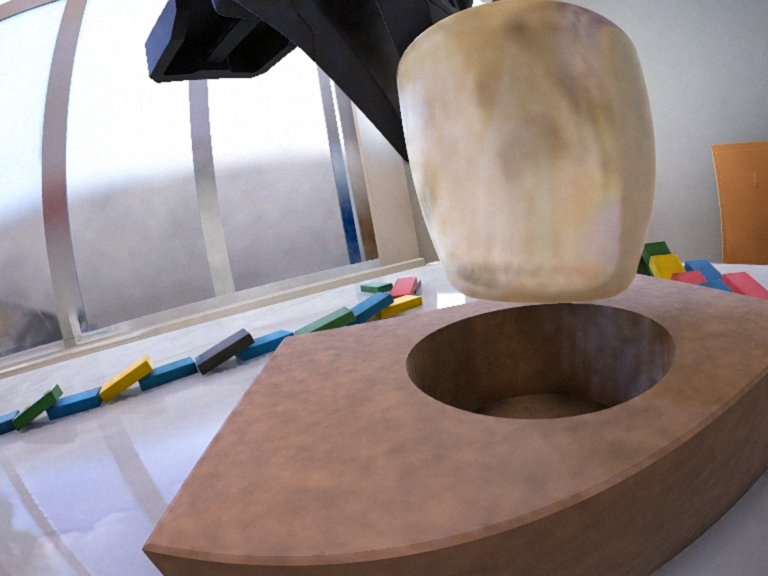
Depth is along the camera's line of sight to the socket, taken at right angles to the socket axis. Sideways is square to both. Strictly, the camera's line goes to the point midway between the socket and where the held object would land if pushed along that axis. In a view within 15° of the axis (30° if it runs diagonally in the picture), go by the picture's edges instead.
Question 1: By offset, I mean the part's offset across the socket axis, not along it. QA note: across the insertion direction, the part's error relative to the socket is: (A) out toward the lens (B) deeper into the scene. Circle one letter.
B
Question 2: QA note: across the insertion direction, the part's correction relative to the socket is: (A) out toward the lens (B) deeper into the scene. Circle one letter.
A
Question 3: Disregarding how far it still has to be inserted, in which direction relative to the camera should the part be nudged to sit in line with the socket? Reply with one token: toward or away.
toward
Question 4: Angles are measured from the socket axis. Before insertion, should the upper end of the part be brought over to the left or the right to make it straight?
left
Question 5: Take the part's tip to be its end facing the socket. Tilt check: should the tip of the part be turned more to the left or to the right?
right
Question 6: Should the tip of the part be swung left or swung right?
It should be swung right.
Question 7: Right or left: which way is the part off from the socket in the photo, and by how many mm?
Right, 0.7 mm
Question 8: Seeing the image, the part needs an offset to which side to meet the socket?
The left
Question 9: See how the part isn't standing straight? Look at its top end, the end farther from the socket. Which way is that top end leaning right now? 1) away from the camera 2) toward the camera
1
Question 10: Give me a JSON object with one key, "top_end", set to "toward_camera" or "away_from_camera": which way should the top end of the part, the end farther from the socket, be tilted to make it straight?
{"top_end": "toward_camera"}
